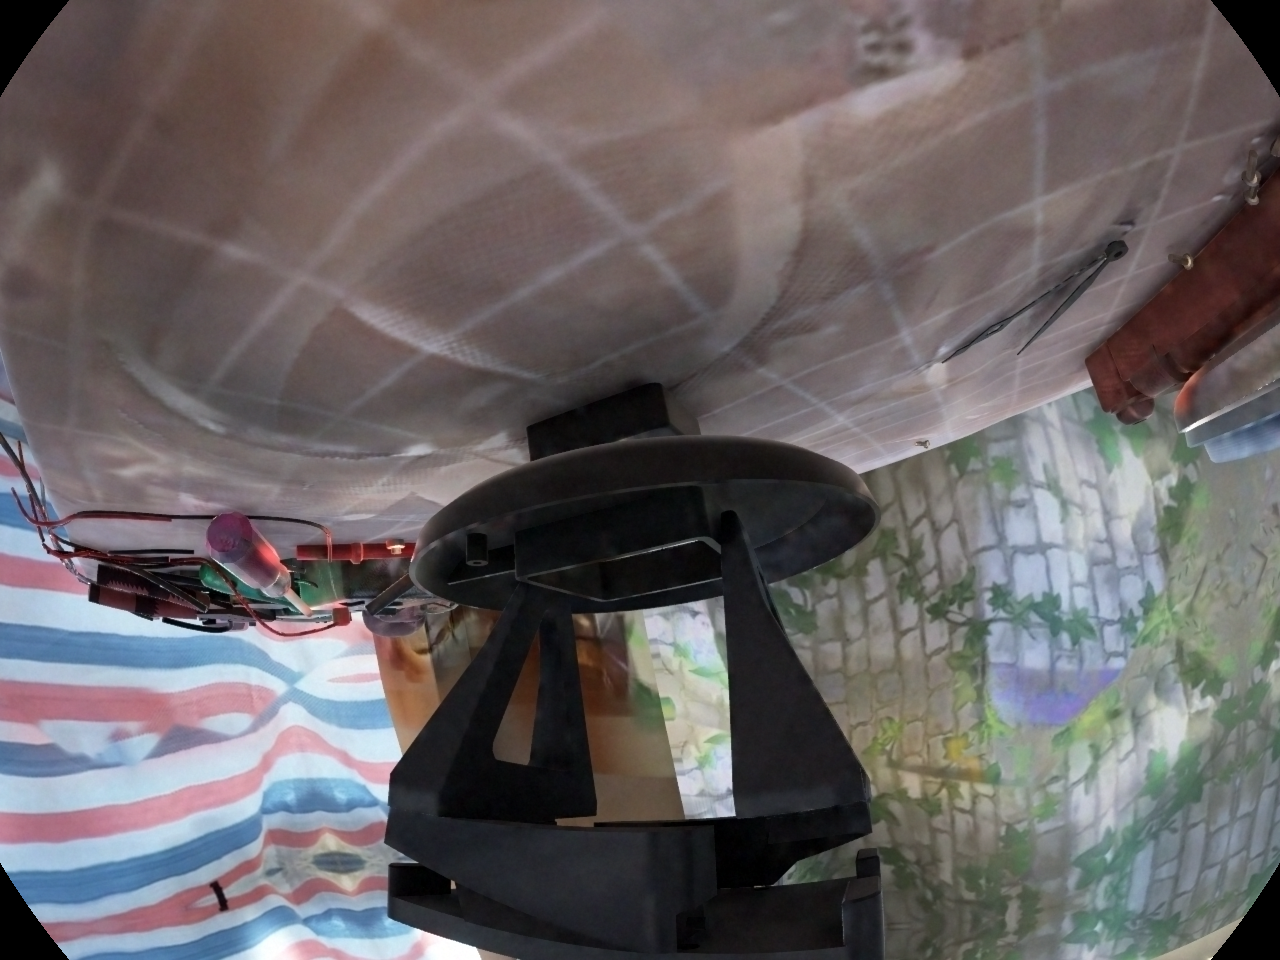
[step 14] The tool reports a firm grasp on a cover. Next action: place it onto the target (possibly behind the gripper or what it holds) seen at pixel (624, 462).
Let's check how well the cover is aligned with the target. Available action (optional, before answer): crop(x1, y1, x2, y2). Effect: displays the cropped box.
crop(300, 150, 860, 710)
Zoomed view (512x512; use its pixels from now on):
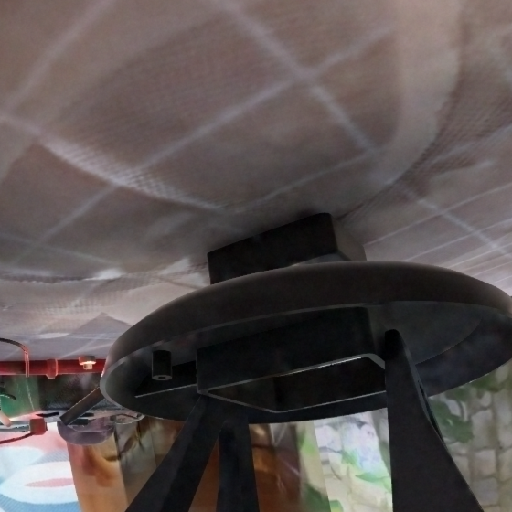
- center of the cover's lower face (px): (306, 347)
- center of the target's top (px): (296, 285)
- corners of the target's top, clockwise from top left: (205, 291), (336, 249), (374, 280), (268, 310)
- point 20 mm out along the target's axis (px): (307, 340)
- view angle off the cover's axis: 73°
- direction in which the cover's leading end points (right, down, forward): [-0.12, -0.91, 0.39]
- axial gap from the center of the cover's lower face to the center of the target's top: 24.5 mm
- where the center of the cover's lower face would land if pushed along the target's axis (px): (292, 274)
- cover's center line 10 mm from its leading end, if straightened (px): (312, 378)
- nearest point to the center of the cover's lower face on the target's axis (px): (309, 352)

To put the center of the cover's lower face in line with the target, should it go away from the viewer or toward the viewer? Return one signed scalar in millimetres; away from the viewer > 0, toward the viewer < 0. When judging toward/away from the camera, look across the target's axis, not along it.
13.2

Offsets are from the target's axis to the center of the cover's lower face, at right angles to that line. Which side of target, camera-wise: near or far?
Near.

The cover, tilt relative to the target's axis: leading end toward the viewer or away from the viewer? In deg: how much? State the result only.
away, 9°

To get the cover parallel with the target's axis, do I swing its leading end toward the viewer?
yes

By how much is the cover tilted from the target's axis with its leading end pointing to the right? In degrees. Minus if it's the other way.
4

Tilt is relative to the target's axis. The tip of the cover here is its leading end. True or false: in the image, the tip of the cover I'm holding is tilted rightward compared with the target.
True

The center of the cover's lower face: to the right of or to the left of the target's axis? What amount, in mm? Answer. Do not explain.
left, 0.6 mm

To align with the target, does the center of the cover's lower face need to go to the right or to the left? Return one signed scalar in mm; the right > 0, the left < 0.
0.6
